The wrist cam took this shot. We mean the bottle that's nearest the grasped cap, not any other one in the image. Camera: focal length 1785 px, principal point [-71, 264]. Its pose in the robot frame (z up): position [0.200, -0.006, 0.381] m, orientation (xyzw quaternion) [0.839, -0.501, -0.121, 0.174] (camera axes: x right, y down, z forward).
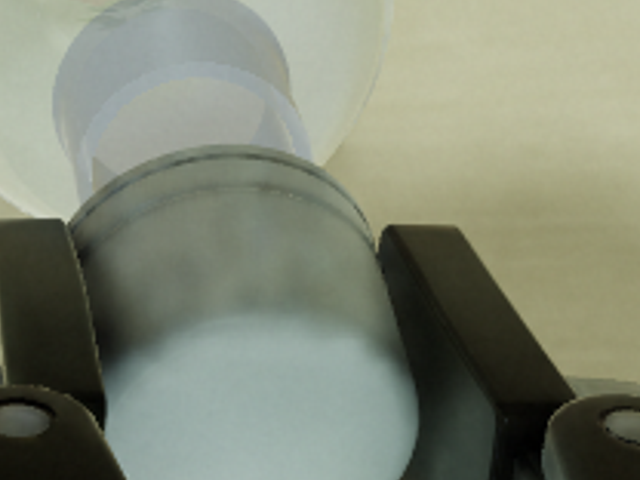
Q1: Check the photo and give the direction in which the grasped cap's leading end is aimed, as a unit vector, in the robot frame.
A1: [0.16, 0.12, -0.98]
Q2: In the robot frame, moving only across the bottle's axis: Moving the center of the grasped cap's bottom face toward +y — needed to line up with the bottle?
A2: Yes
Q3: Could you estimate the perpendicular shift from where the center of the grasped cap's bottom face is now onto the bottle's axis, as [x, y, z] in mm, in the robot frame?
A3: [3.1, 1.0, 0.0]
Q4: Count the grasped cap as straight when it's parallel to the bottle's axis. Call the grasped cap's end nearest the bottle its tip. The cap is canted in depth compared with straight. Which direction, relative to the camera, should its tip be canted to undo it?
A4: Away from the camera
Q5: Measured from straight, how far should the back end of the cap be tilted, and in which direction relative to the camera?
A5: 11°, toward the camera
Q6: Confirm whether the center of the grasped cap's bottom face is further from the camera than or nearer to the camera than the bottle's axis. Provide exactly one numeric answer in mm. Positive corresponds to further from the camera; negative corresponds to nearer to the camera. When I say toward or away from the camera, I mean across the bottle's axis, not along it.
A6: +2.9
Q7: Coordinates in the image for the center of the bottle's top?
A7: [195, 175]
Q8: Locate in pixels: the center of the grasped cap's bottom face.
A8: [208, 277]
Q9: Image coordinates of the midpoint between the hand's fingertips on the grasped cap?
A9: [211, 315]
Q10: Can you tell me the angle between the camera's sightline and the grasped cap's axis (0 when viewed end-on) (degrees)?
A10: 37 degrees
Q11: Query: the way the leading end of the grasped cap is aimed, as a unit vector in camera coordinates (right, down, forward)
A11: [-0.01, -0.59, 0.81]
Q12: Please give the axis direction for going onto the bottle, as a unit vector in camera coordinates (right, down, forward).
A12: [0.03, -0.41, 0.91]
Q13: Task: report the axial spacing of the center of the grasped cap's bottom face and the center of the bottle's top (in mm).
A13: 18.6 mm
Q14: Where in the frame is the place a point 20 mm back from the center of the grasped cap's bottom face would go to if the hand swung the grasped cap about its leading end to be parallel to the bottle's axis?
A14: [234, 375]
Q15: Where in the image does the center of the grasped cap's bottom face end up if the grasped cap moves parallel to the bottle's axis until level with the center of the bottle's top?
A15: [188, 203]
